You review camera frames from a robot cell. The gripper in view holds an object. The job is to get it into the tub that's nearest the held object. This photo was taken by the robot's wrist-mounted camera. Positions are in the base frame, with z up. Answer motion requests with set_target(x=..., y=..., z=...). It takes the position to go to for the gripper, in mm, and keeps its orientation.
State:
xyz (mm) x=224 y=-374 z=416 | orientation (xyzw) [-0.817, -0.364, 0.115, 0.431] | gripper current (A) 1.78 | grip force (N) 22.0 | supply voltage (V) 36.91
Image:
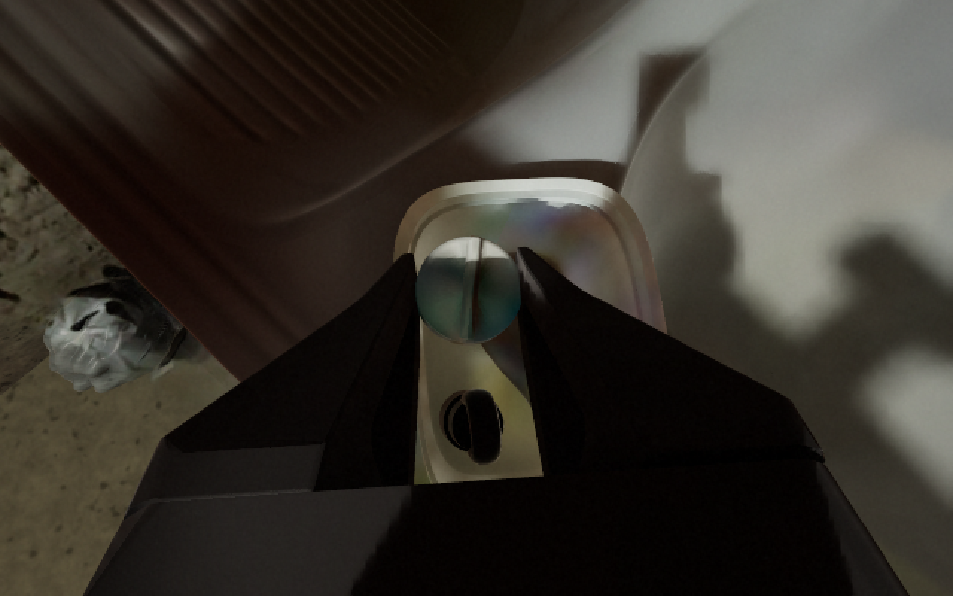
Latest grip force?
22.0 N
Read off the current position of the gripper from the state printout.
x=224 y=-374 z=416
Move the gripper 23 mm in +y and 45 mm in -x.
set_target(x=179, y=-351, z=416)
